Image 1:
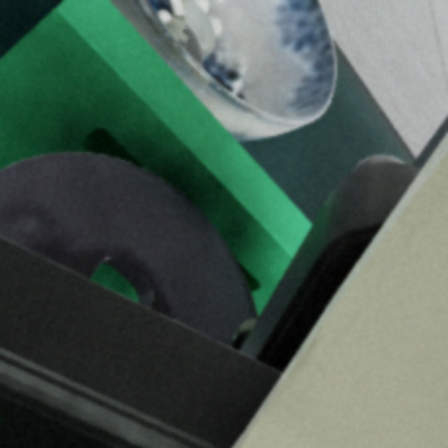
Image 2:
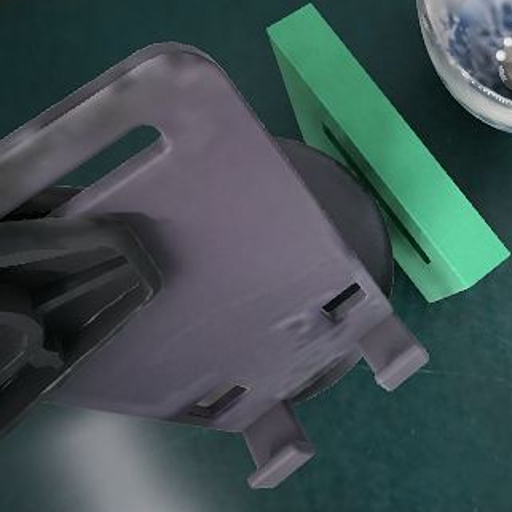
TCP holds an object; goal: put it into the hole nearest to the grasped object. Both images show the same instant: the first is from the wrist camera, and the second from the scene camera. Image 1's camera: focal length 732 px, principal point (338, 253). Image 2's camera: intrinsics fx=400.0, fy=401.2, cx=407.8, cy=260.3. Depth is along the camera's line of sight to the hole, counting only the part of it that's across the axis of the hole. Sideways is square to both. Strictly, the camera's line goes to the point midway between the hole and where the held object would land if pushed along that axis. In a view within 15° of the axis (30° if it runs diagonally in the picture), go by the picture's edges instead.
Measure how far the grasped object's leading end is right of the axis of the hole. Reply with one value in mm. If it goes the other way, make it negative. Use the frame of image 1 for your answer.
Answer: 3.1
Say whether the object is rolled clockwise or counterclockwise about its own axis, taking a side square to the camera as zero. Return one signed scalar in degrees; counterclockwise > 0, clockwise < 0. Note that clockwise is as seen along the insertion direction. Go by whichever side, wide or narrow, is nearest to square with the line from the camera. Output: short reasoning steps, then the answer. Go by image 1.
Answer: Across its leading end, its midline runs from (163, 182) to (221, 240)
Square to the camera, that would run from (154, 190) to (230, 232)
So it's rolled about 24° clockwise
So: -24
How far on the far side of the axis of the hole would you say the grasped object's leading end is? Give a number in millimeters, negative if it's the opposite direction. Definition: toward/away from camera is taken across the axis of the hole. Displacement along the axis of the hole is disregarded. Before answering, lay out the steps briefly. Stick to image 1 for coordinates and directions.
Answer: Image 1: leading end at (192, 212), hole at (175, 218)
Image 2: leading end at (366, 189), hole at (374, 193)
Let g be the gap along the axis, d the offset away from image 1's camera, and s the offset to the right in image 1
s ≈ 3.1 mm
In image 1 it looks -3.6 mm out along the axis: 0.7 g + 0.71 d - 0.01 s = -3.6
In image 2 it looks 1.4 mm out along the axis: 0.98 g + 0.17 d - 0.13 s = 1.4
Solving: g = 3.3 mm, d = -8.3 mm
So: -8.3
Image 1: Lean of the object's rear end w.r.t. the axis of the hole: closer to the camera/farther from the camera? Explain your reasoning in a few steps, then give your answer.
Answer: Leading end at (192, 212)
20 mm back along its center line: (162, 265)
If it were straight, that would be at (165, 262)
The difference has a component of 3.6 px farther from the camera
At about 2.78 px/mm, that's 3.6 / 2.78 = 1.3 mm
Its rear end leans asin(1.3 / 20) = 4° that way, so its leading end points closer to the camera
So: farther
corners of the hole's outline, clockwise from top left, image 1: (77, 142), (101, 125), (263, 286), (239, 298)
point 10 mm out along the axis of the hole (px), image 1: (162, 242)
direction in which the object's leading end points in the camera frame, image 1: [0.23, -0.68, 0.70]
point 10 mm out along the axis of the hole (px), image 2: (351, 209)
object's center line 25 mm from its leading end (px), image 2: (304, 235)
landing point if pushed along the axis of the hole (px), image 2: (374, 183)
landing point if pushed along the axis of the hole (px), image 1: (196, 204)
